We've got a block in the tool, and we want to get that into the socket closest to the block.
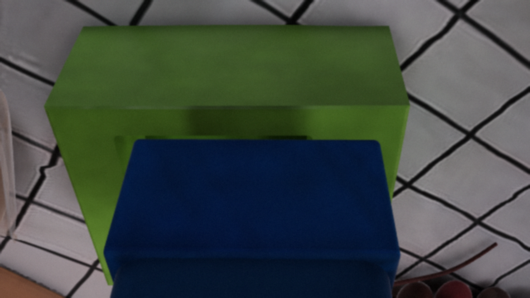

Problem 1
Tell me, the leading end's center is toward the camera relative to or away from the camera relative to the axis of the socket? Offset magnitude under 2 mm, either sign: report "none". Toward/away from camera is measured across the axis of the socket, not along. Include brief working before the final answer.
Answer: Leading end at [259, 217], socket at [219, 203]
Gap along the axis ≈ 29.1 mm
Pushed straight in, it lands at [261, 150]
Its miss has a component of 55.8 px toward the camera
Scale that way ≈ 2.01 px/mm
Offset = 55.8 / 2.01 = 27.8 mm
Final answer: Toward
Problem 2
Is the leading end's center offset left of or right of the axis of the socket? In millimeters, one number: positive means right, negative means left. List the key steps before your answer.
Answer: Leading end at [259, 217], socket at [219, 203]
Gap along the axis ≈ 29.1 mm
Pushed straight in, it lands at [261, 150]
Its miss has a component of 37.8 px right
Scale that way ≈ 2.87 px/mm
Offset = 37.8 / 2.87 = 13.2 mm
Final answer: 13.2
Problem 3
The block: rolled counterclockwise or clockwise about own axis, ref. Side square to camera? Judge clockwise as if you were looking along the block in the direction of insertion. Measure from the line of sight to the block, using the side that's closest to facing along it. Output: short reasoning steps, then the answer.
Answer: Across its leading end, its midline runs from [152, 216] to [367, 217]
Square to the camera, that would run from [151, 212] to [366, 221]
So it's rolled about 3° counterclockwise
Final answer: Counterclockwise
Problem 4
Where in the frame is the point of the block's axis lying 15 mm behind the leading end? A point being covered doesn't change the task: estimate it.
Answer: [257, 258]
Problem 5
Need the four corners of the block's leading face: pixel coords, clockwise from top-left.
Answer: [133, 136], [380, 137], [356, 279], [166, 277]
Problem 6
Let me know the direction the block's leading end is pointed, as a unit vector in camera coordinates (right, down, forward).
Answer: [0.02, -0.68, 0.73]
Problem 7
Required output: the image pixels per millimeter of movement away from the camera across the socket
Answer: 1.8
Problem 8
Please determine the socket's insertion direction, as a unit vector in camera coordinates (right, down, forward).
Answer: [0.02, -0.68, 0.74]
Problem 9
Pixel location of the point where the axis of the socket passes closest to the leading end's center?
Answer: [212, 269]
